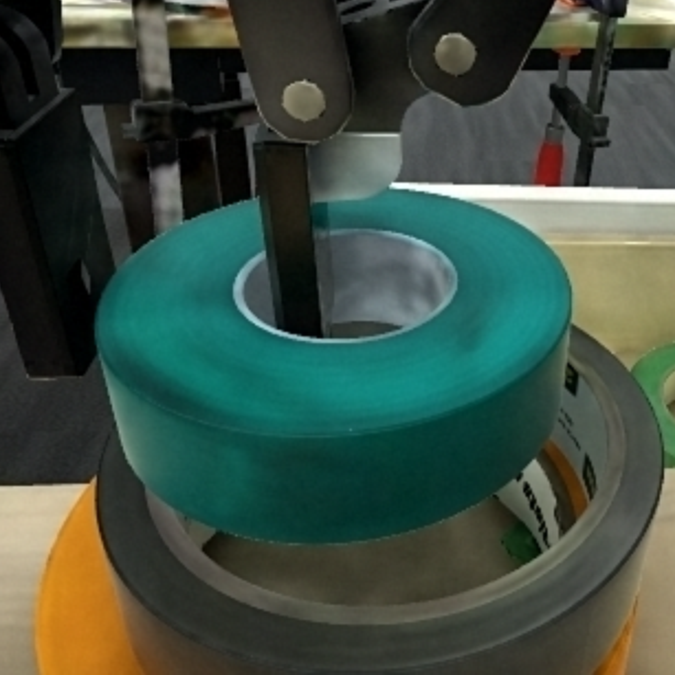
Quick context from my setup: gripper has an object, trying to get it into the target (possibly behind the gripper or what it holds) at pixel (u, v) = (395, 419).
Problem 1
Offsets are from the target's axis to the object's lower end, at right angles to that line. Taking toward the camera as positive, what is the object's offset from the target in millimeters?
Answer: -3 mm

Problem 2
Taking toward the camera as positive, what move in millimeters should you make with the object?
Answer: 3 mm

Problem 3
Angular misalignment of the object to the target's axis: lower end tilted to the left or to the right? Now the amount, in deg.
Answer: 1° right

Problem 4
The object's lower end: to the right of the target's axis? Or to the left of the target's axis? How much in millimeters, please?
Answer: 7 mm left

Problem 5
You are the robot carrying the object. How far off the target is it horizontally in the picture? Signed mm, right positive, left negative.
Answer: -7 mm
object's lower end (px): (354, 375)
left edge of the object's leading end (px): (126, 390)
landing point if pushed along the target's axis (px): (355, 410)
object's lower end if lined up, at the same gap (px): (395, 384)
